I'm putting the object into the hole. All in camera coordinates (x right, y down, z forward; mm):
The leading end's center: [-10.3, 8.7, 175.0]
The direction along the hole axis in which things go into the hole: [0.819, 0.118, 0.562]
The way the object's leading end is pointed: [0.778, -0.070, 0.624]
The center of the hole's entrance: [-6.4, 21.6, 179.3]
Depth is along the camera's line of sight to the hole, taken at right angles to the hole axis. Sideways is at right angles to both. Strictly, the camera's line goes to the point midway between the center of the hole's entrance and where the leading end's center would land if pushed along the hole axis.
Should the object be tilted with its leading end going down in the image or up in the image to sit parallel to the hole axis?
Down

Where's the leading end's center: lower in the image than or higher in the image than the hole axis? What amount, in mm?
Higher, 12.1 mm

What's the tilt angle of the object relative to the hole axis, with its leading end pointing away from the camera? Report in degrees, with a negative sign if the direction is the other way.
4

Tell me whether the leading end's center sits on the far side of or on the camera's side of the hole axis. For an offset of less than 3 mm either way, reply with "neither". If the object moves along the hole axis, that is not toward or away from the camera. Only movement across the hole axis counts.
neither
